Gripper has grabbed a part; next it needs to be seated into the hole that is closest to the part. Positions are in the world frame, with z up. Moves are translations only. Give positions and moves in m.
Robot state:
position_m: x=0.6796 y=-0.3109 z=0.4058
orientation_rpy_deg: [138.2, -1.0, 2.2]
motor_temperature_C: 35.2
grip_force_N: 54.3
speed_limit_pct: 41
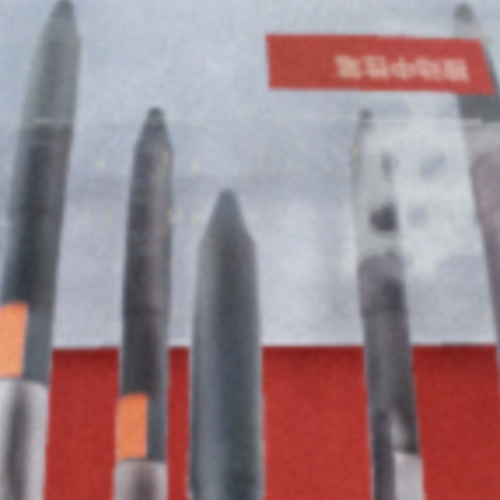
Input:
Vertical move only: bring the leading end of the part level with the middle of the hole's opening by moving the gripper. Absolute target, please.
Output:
x=0.6796 y=-0.3109 z=0.3967
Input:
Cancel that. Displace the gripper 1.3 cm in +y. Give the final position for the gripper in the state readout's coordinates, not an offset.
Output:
x=0.6796 y=-0.2979 z=0.4058
